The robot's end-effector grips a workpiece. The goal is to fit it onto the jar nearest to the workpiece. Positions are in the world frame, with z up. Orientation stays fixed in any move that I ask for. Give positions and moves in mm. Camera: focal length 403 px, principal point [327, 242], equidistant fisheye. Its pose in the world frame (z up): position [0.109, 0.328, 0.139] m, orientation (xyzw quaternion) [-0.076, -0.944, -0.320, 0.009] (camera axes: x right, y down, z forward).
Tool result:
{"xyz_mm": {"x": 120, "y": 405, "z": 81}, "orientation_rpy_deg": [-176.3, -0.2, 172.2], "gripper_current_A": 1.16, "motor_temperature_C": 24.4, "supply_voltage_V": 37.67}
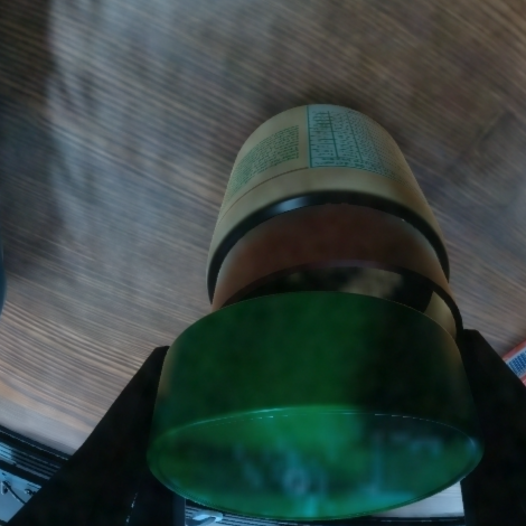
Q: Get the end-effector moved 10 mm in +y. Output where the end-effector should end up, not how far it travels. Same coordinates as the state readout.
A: {"x": 120, "y": 415, "z": 81}
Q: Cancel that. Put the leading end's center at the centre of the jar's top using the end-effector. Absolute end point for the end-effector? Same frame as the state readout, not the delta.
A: {"x": 114, "y": 403, "z": 74}
